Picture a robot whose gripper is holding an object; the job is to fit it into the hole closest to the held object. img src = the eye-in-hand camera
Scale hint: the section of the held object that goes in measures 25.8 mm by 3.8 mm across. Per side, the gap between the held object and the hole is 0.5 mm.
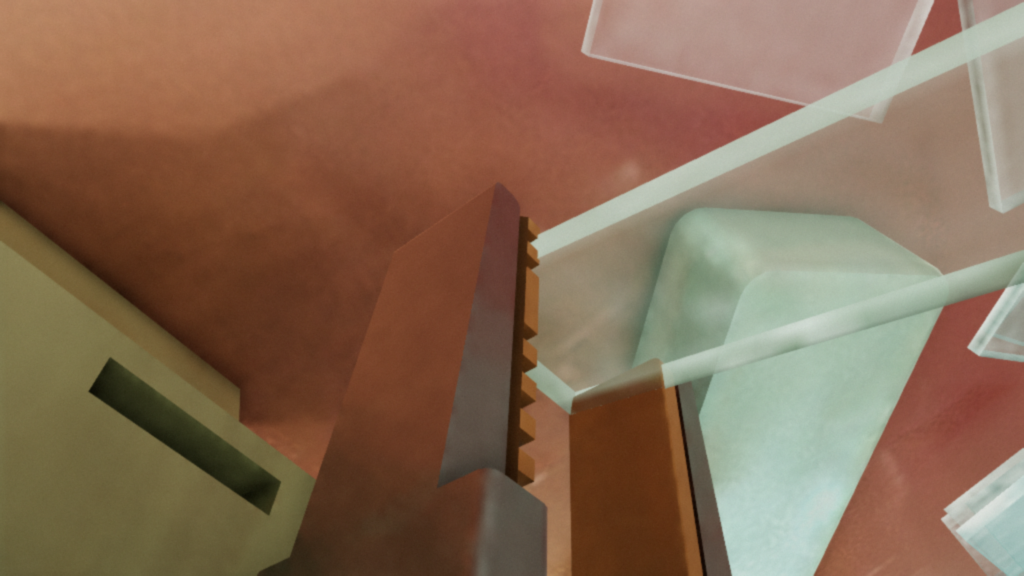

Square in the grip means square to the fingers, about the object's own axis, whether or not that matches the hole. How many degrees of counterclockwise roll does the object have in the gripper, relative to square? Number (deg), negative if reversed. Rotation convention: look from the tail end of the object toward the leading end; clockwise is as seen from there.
1
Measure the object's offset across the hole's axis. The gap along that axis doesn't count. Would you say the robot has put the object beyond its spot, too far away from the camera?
Yes
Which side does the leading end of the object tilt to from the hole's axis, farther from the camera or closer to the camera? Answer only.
farther
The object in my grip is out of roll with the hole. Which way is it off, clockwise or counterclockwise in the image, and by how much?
Counterclockwise, by 2°.
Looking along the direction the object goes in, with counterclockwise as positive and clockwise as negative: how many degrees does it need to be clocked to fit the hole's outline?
-2°
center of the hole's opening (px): (194, 441)
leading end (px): (510, 352)
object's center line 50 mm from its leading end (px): (940, 187)
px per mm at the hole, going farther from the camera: 7.2
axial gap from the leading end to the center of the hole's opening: 32 mm
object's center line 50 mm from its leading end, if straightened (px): (946, 196)
